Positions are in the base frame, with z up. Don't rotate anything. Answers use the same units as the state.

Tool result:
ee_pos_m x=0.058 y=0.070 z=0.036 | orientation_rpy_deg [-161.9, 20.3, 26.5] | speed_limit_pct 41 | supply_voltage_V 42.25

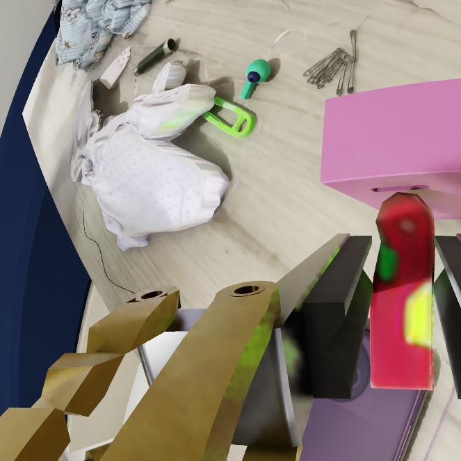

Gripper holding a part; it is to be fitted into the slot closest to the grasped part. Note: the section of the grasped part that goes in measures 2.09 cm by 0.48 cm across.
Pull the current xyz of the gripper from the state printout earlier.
x=0.058 y=0.070 z=0.036
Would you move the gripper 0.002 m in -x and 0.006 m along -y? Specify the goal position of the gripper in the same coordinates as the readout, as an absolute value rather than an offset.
x=0.056 y=0.064 z=0.036
